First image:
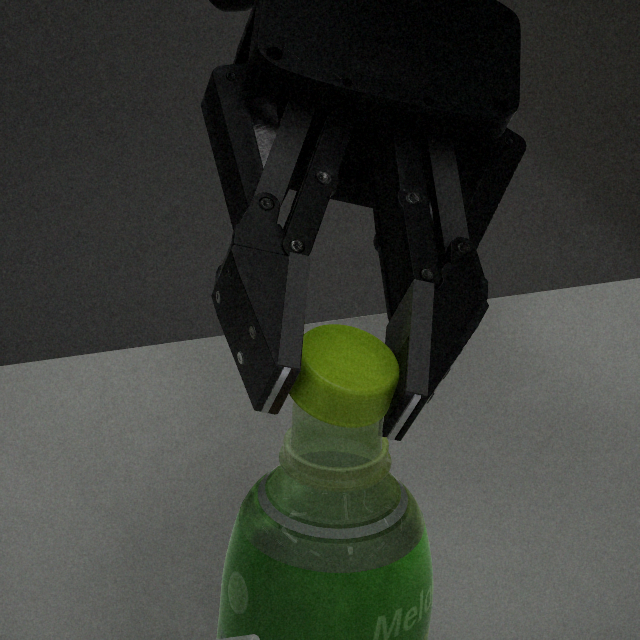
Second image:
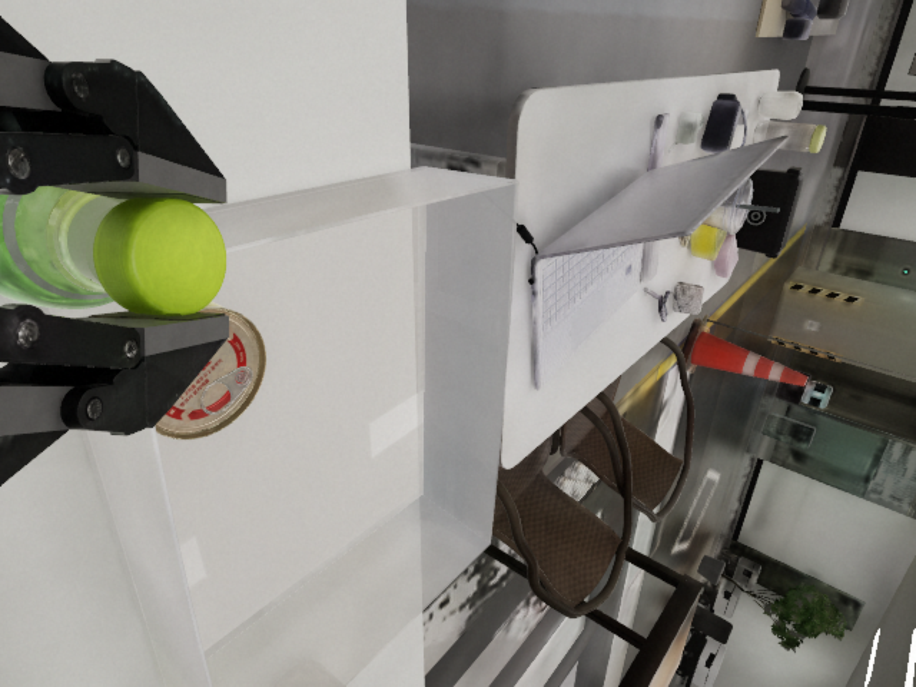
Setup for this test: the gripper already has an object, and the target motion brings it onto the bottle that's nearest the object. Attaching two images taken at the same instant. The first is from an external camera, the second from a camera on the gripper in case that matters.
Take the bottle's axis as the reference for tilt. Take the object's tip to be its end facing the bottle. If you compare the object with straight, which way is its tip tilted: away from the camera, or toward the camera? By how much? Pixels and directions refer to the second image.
Toward the camera, 5.7 degrees

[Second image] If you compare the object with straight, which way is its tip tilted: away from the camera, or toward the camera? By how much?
Toward the camera, 5.7 degrees
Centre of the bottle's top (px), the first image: (338, 410)
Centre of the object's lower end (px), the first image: (337, 389)
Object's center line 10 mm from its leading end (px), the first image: (347, 363)
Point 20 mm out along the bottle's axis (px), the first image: (342, 347)
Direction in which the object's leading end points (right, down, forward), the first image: [-0.26, 0.75, 0.61]
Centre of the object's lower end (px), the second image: (150, 257)
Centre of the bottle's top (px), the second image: (138, 249)
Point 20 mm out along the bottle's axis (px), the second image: (177, 267)
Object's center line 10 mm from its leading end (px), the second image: (177, 258)
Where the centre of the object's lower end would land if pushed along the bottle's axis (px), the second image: (138, 251)
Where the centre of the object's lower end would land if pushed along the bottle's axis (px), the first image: (336, 410)
